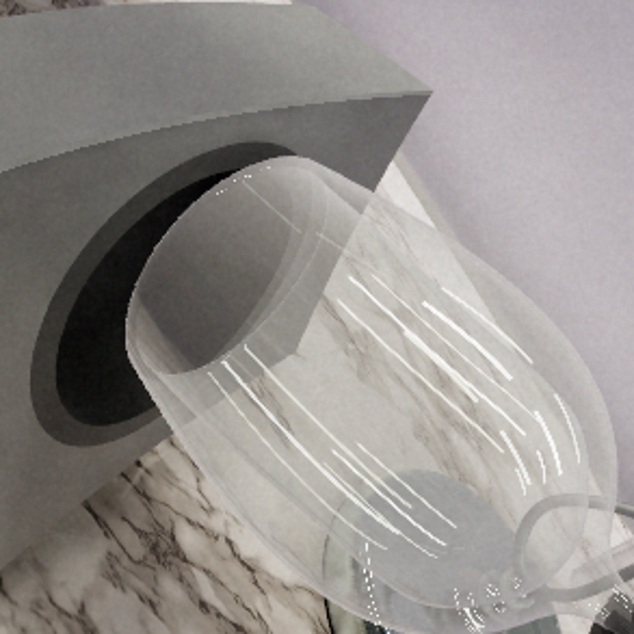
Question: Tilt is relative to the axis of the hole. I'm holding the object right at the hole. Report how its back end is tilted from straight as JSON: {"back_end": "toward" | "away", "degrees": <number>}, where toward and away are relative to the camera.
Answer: {"back_end": "toward", "degrees": 3}
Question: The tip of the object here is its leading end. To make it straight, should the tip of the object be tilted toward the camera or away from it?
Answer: The tip should be tilted 3° toward the camera.
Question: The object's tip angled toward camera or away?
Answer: away
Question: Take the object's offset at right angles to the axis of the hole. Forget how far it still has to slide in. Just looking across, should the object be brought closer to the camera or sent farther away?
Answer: farther away
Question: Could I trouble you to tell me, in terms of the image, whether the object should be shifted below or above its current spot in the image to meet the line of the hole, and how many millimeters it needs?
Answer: Below, 12.9 mm
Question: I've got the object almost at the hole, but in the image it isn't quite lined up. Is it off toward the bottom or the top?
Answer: top
